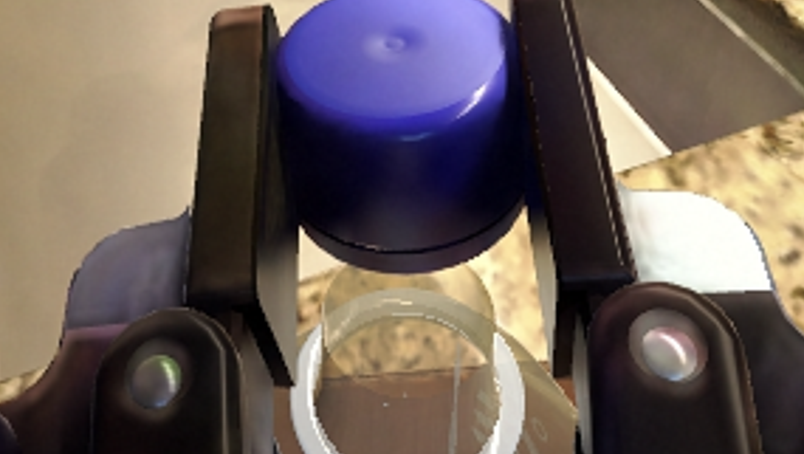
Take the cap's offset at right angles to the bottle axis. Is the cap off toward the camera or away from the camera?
away from the camera
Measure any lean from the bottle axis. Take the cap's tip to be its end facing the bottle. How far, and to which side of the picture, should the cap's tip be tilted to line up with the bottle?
4° to the left
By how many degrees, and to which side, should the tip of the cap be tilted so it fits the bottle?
4° to the left
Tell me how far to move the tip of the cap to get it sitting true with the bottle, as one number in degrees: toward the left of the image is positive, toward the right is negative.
4°
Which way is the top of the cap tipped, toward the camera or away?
away
